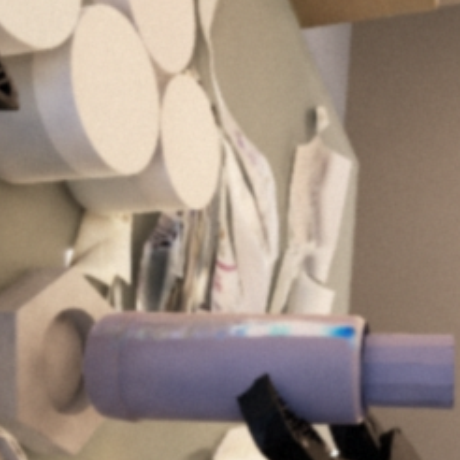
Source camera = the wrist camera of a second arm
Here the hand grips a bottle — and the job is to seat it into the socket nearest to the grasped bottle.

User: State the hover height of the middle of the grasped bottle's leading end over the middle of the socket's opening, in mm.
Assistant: 28.8 mm

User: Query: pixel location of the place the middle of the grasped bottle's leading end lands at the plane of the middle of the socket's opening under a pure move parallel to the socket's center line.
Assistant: (71, 364)

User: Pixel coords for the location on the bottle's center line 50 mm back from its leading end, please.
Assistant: (174, 366)

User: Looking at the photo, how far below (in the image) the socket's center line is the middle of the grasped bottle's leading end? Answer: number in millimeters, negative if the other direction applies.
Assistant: +2.1

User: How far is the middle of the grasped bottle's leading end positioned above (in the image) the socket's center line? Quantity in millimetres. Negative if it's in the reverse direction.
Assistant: -2.1

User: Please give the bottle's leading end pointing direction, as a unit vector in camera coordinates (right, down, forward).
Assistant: [-0.97, 0.00, 0.25]

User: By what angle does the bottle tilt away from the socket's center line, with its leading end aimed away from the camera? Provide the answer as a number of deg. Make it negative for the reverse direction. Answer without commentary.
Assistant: -5.3

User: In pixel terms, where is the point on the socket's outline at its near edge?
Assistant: (38, 360)

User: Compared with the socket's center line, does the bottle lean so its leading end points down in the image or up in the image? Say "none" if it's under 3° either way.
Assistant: none

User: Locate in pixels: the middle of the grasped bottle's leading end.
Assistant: (106, 365)
